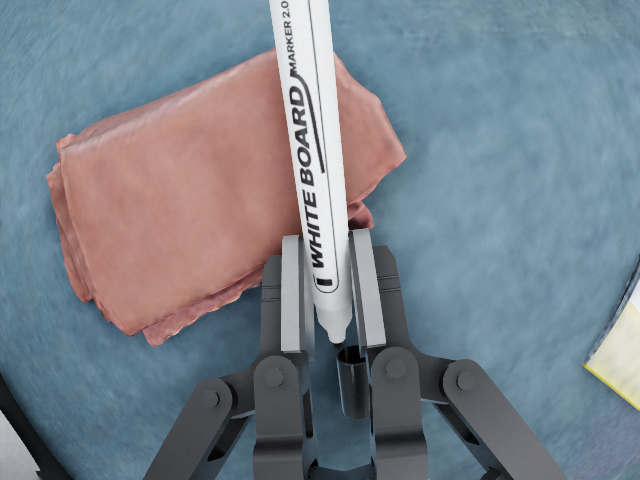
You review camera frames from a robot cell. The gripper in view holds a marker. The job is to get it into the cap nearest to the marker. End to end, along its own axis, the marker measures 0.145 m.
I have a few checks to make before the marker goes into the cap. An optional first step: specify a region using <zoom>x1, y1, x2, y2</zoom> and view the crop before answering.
<zoom>280, 250, 410, 380</zoom>
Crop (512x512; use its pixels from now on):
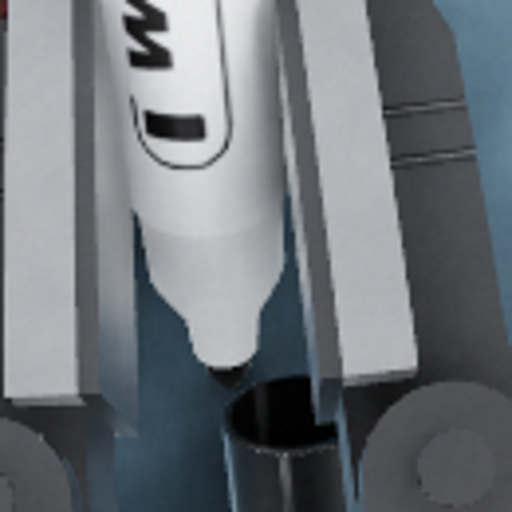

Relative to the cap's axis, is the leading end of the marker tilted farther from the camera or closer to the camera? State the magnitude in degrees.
Farther, 14°

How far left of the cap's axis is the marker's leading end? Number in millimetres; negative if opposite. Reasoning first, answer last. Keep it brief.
Leading end at [229, 384], cap at [293, 411]
Gap along the axis ≈ 3.1 mm
Pushed straight in, it lands at [232, 408]
Its miss has a component of 60.4 px left
Scale that way ≈ 9.72 px/mm
Offset = 60.4 / 9.72 = 6.2 mm
So: 6.2

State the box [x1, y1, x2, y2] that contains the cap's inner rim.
[230, 376, 356, 448]

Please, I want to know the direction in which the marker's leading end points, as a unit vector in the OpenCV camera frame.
[0.11, 0.88, 0.46]

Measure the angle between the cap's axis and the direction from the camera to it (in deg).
56°
